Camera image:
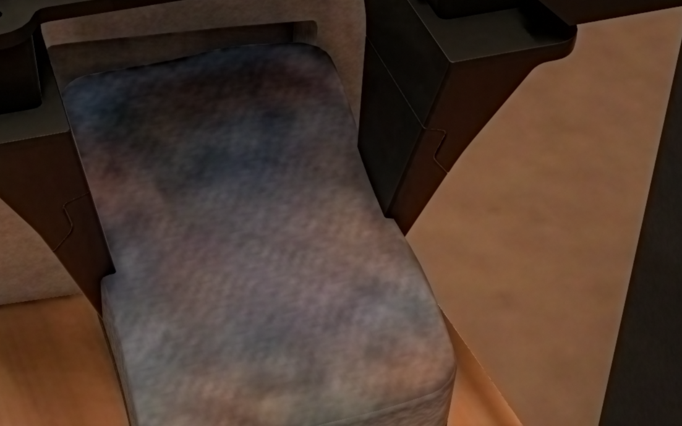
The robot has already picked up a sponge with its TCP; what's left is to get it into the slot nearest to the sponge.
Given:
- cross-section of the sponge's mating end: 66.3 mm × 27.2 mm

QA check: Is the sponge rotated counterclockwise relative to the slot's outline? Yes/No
Yes

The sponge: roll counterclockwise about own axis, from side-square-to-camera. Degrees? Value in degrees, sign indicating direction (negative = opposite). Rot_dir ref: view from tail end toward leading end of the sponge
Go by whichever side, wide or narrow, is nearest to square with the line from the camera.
-12

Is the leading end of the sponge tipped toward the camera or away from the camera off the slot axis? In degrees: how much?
Toward, 12°

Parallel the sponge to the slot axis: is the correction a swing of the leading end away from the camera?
Yes
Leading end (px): [190, 90]
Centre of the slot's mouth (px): [185, 80]
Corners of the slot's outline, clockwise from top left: [45, 43], [318, 18], [312, 114], [50, 143]
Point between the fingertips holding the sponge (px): [236, 284]
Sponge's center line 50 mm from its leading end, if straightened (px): [241, 206]
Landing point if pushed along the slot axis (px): [185, 80]
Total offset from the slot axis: 0.2 mm
